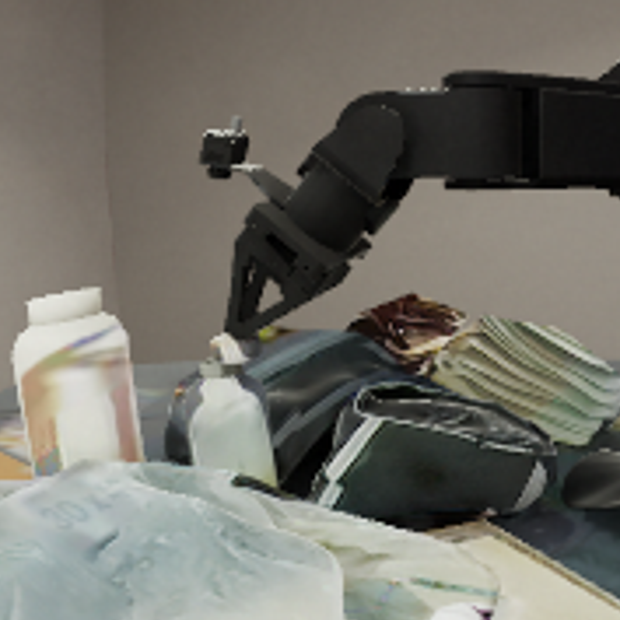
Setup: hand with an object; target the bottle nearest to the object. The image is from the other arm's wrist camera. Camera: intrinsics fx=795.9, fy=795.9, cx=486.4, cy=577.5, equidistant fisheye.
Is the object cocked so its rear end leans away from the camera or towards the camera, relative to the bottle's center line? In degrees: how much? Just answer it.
11° towards
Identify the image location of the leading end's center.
[237, 355]
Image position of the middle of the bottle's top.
[220, 360]
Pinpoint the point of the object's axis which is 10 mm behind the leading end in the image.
[236, 342]
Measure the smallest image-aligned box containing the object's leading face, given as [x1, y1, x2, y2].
[212, 347, 262, 364]
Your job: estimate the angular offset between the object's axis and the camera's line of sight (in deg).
71
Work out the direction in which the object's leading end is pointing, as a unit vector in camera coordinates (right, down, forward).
[-0.03, 0.81, 0.59]
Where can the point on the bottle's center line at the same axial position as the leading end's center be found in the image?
[220, 354]
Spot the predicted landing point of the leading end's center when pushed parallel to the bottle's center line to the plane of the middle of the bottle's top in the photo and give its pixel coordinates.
[238, 361]
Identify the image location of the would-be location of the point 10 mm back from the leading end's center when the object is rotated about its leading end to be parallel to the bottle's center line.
[236, 342]
